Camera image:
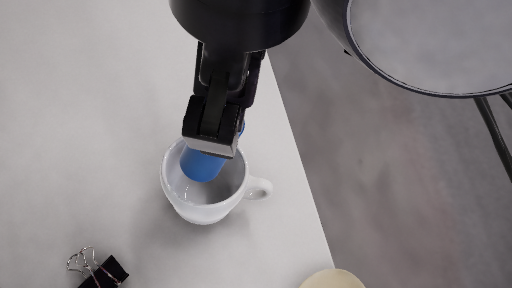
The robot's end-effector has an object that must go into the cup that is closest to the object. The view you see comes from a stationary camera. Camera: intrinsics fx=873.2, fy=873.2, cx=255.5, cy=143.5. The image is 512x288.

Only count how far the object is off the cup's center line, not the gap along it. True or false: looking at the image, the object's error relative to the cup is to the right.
False
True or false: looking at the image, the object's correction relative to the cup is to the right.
True
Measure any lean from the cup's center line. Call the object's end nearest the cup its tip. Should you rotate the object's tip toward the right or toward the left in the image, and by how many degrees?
Toward the right, 12.3°
